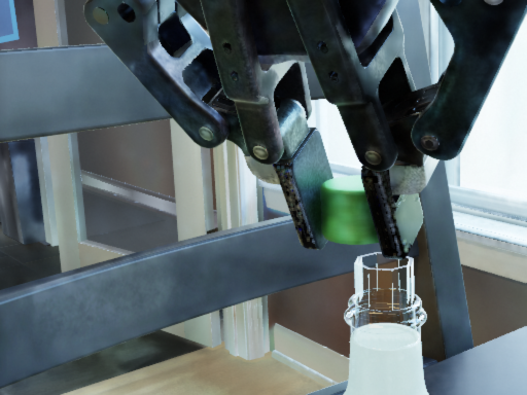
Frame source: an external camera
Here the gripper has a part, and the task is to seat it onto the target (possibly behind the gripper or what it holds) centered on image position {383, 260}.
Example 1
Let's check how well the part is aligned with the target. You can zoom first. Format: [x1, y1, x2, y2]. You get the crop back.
[290, 140, 450, 300]
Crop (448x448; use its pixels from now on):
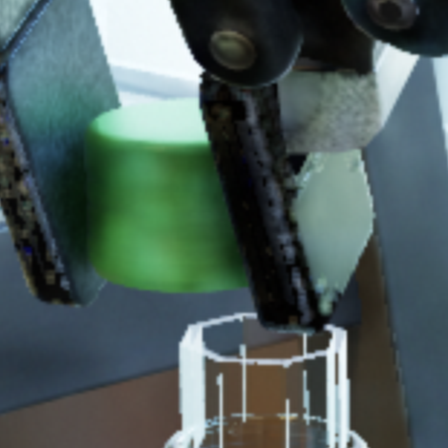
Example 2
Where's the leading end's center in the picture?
(195, 262)
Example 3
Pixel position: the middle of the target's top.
(263, 338)
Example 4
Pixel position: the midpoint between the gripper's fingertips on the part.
(202, 268)
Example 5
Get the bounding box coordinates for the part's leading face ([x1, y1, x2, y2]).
[88, 233, 302, 293]
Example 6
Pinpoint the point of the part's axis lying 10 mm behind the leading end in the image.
(192, 181)
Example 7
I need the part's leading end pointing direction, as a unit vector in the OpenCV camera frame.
[0.06, 0.97, 0.23]
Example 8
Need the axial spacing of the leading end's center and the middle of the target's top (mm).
10 mm
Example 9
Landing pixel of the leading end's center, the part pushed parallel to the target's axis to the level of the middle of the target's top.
(197, 343)
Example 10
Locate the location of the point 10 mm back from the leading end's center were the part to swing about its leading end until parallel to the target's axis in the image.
(193, 181)
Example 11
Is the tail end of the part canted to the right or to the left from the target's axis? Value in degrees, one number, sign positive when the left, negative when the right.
1
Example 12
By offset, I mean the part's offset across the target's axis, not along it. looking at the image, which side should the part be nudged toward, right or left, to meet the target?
right
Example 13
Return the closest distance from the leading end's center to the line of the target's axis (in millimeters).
8 mm
